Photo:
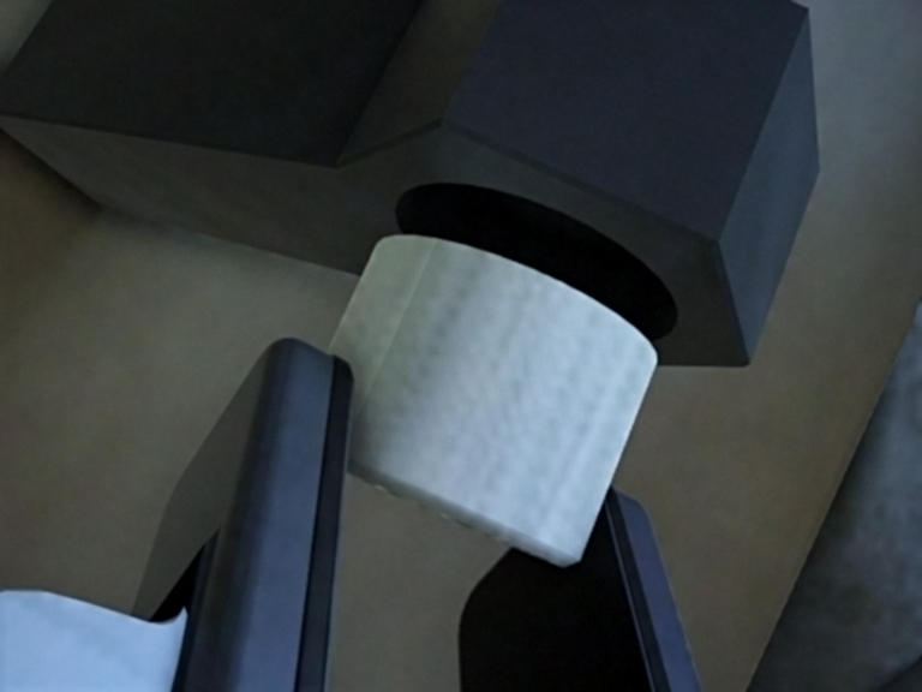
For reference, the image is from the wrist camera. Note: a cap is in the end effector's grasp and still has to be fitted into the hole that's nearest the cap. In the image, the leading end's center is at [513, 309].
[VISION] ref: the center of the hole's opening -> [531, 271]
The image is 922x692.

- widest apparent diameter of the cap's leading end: 302 px
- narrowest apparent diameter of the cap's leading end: 76 px
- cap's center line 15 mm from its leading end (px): [444, 469]
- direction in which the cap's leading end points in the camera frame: [0.39, -0.90, 0.19]
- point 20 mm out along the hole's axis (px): [449, 455]
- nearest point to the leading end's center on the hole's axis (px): [502, 337]
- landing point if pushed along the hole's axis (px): [545, 236]
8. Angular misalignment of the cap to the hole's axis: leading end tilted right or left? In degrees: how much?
left, 1°
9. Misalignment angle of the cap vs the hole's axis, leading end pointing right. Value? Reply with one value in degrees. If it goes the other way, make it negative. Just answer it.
-1
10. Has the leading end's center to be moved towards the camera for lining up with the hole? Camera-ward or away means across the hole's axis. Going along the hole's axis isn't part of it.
no
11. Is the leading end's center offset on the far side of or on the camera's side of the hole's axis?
camera's side
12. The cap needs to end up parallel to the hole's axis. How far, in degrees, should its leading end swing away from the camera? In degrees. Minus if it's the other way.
4
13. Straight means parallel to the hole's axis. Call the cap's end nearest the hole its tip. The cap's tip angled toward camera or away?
toward
